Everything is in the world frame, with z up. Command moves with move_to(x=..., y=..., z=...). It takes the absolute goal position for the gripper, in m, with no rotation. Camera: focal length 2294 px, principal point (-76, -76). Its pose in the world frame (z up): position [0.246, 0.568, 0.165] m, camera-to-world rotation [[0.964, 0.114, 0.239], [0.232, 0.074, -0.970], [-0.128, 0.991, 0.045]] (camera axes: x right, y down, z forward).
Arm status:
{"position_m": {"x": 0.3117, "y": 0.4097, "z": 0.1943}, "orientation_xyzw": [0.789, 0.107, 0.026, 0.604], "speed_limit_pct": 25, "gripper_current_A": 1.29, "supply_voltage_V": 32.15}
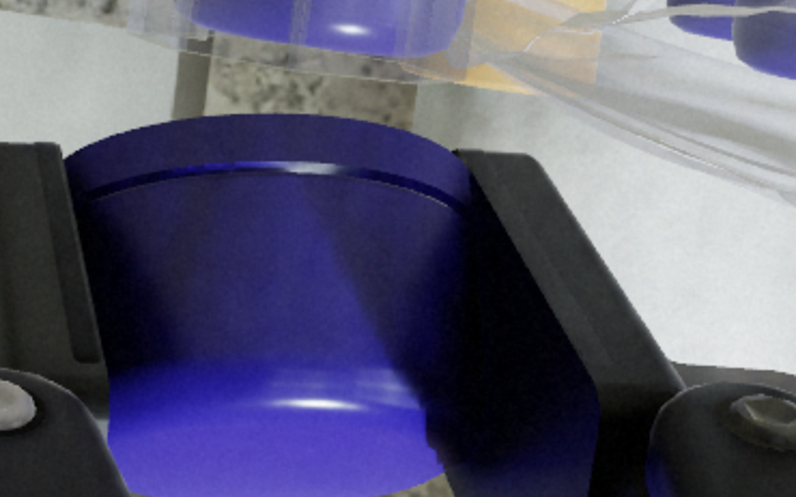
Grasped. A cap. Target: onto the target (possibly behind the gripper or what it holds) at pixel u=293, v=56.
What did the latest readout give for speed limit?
25%
